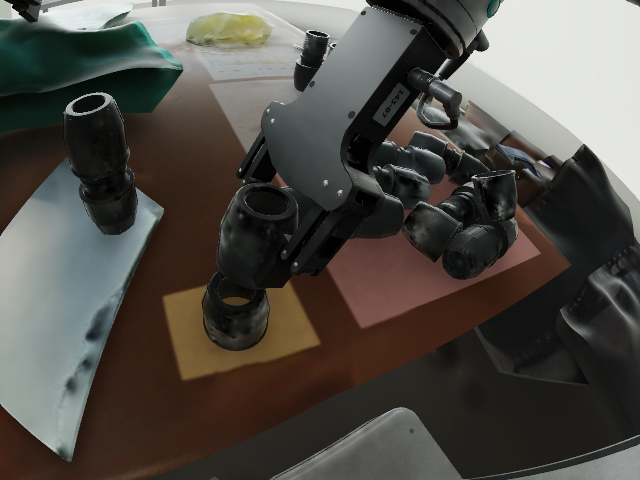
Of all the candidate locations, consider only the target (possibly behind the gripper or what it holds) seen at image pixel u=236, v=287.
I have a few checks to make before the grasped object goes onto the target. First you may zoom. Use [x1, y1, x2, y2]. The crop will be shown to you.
[180, 180, 370, 370]
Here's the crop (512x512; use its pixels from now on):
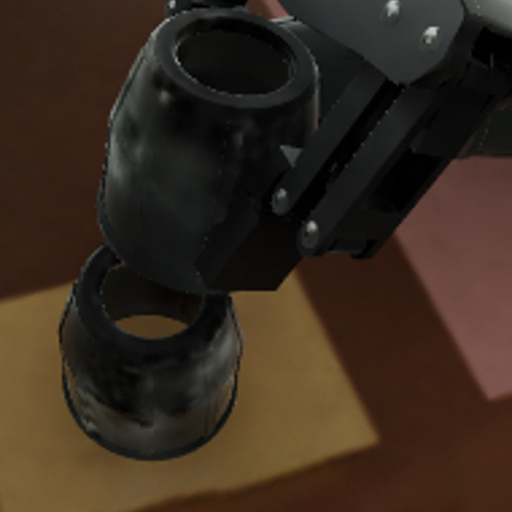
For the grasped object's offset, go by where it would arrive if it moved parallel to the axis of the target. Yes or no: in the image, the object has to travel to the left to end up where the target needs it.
Yes
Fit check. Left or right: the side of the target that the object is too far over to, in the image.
Right
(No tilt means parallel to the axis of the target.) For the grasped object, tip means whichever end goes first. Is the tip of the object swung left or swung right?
It's swung left.
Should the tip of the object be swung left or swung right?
It should be swung right.
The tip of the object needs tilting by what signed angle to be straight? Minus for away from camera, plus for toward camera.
-6.7°
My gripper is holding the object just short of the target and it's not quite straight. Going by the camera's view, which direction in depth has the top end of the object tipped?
Away from the camera
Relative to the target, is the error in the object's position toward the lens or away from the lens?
Away from the lens
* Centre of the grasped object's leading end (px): [198, 214]
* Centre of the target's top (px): [152, 290]
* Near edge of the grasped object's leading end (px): [194, 295]
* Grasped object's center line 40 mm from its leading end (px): [229, 78]
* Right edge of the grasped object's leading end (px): [297, 228]
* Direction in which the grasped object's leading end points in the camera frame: [-0.29, 0.71, 0.64]
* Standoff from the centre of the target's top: 6.3 mm
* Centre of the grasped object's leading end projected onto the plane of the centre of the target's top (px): [196, 230]
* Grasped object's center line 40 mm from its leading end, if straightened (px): [212, 92]
